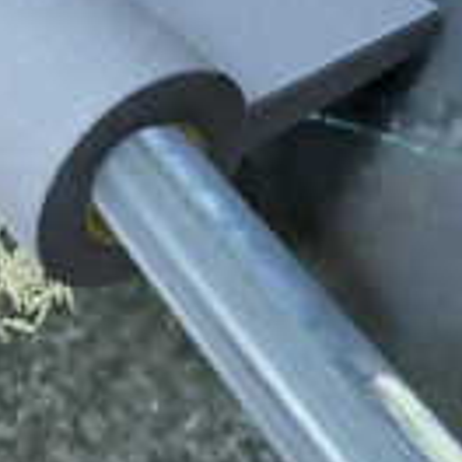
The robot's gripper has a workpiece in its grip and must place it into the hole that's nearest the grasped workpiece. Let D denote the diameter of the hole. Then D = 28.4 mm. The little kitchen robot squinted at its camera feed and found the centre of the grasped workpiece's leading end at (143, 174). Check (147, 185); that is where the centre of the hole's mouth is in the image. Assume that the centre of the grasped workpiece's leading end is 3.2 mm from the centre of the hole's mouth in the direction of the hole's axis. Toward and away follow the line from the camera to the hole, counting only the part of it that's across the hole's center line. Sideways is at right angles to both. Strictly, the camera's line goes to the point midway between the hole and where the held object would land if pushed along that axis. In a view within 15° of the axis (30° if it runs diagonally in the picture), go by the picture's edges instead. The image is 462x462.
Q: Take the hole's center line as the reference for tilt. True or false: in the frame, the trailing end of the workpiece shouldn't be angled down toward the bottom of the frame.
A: True

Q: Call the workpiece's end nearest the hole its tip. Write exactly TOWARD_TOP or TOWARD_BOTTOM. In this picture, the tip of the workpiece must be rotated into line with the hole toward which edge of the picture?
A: TOWARD_BOTTOM

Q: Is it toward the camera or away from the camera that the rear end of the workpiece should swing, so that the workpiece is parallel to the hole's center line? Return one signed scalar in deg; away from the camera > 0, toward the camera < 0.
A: 9

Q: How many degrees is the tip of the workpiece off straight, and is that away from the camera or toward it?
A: 9°, away from the camera

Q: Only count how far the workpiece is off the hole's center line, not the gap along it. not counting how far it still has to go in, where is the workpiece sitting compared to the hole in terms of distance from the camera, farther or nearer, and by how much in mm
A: nearer, 8.7 mm

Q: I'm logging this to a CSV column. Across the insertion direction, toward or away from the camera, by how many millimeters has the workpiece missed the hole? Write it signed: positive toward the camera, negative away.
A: 8.7

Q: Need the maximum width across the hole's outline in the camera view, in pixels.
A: 136

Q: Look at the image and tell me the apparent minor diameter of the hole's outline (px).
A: 75

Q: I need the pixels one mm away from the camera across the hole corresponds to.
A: 2.6

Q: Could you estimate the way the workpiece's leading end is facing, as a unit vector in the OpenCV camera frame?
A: [-0.49, -0.63, 0.61]

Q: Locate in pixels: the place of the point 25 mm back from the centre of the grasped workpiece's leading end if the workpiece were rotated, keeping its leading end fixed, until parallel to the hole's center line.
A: (222, 250)

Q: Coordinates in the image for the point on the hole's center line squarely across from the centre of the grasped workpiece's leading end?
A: (156, 194)

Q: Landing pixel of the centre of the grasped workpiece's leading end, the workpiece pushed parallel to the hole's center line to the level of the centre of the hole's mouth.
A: (133, 165)
